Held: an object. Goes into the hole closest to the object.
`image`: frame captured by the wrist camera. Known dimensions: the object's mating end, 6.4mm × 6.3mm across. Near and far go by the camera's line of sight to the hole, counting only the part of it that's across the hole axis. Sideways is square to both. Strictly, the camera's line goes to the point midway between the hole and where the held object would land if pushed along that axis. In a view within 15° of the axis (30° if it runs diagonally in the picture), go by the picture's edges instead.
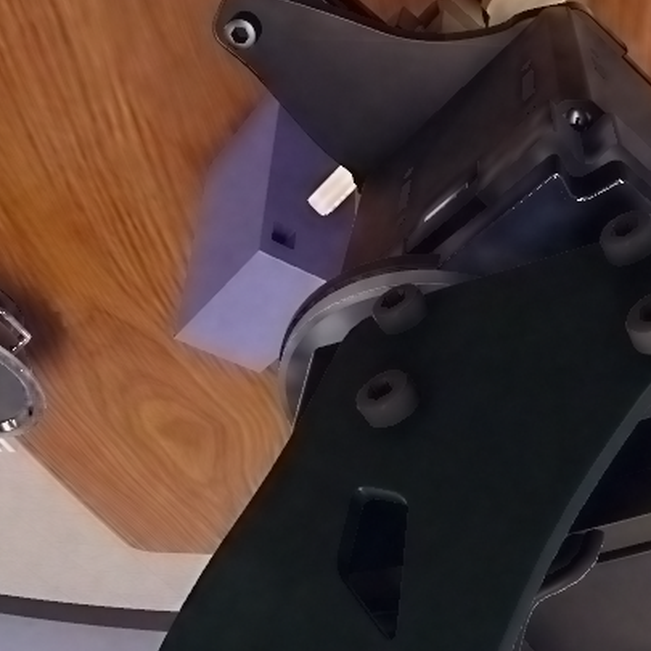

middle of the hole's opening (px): [284, 235]
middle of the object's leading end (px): [319, 206]
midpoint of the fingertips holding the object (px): [466, 45]
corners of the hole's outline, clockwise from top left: [274, 219], [296, 230], [294, 250], [271, 239]
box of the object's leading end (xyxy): [306, 194, 332, 218]
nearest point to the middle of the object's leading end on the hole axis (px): [303, 214]
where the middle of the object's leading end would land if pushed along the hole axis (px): [299, 225]
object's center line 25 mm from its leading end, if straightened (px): [374, 149]
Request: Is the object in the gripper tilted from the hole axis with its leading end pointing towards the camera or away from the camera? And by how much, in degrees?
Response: 5.5° towards
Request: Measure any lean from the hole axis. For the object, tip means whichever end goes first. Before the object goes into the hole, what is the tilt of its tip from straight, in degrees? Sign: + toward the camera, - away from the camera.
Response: +5.5°
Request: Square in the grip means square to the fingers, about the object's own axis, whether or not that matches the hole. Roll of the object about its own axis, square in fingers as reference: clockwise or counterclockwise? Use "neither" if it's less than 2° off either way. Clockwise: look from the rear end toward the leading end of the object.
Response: clockwise
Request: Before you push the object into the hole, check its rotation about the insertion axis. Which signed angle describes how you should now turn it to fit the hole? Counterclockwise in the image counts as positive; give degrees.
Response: +33.7°
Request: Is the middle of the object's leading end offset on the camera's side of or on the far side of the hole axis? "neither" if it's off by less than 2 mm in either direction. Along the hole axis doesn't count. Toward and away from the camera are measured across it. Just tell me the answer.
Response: far side
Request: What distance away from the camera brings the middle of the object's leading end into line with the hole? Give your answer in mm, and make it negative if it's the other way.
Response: -7.2
